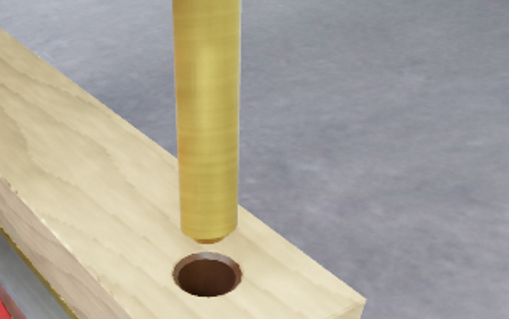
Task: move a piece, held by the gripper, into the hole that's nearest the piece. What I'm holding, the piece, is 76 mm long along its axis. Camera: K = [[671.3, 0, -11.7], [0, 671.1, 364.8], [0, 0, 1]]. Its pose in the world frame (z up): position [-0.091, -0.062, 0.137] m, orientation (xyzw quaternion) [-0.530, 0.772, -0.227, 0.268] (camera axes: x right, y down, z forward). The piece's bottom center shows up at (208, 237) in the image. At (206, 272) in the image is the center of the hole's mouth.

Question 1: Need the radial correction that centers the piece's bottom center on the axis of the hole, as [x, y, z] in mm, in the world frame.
[-0.1, -0.2, 0.0]
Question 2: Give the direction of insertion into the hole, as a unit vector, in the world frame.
[0.00, 0.00, -1.00]
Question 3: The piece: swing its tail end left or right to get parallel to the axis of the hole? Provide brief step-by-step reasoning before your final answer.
Bottom at (208, 237)
20 mm back along its center line: (206, 45)
If it were straight, that would be at (225, 62)
The difference has a component of 21.1 px left
At about 11.51 px/mm, that's 21.1 / 11.51 = 1.8 mm
Its tail end leans asin(1.8 / 20) = 5° that way, so its bottom points right
Final answer: right
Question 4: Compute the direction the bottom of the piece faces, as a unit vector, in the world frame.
[-0.24, 0.04, -0.97]
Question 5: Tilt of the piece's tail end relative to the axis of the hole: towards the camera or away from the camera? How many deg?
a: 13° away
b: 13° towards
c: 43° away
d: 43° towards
a
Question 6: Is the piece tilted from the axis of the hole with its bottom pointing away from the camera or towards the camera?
towards
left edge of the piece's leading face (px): (180, 238)
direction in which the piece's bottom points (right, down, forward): [0.20, 0.79, 0.57]
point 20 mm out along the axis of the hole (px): (222, 116)
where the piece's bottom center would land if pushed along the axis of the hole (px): (205, 272)
